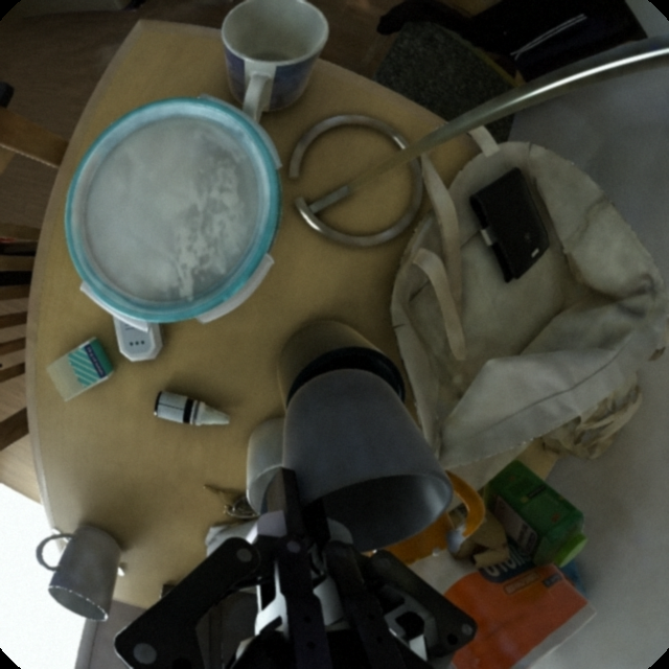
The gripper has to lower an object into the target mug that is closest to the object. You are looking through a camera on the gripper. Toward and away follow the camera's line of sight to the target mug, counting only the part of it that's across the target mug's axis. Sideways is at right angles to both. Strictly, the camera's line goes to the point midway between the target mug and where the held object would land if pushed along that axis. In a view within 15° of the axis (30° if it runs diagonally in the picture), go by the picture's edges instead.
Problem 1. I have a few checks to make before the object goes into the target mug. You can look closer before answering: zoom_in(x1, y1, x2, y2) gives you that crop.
zoom_in(200, 310, 480, 590)
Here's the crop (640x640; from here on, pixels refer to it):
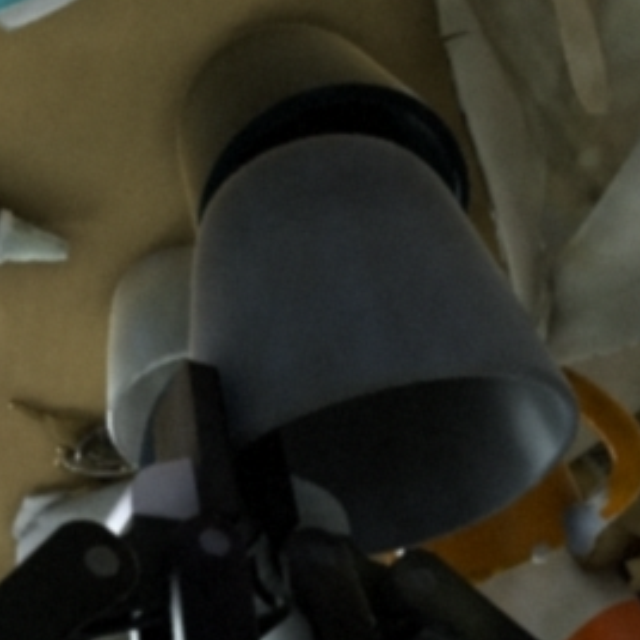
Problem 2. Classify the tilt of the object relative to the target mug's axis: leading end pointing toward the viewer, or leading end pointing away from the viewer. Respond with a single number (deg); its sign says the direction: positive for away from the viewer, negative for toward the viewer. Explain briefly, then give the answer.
Leading end at (324, 235)
50 mm back along its center line: (361, 368)
If it were straight, that would be at (378, 332)
The difference has a component of 27.3 px away from the viewer
At about 2.97 px/mm, that's 27.3 / 2.97 = 9.2 mm
Its back end leans asin(9.2 / 50) = 11° that way, so its leading end points toward the viewer
Answer: -11
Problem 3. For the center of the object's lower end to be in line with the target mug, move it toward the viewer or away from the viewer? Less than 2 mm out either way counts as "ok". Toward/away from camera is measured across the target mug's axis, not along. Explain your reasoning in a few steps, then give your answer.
Leading end at (324, 235), target mug at (342, 222)
Gap along the axis ≈ 20.3 mm
Pushed straight in, it lands at (308, 205)
Its miss has a component of 31.9 px toward the viewer
Scale that way ≈ 2.61 px/mm
Offset = 31.9 / 2.61 = 12.2 mm
Answer: Away
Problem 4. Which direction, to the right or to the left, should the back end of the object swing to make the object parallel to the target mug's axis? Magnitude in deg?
Right, 10°
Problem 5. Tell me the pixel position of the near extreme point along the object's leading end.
(268, 148)
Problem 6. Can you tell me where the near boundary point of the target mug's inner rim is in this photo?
(283, 118)
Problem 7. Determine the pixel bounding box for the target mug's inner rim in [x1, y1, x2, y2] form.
[214, 101, 460, 328]
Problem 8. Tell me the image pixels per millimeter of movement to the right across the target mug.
3.0
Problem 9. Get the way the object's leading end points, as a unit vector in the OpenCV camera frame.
[-0.17, -0.48, 0.86]
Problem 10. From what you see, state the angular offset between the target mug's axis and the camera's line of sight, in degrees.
33°
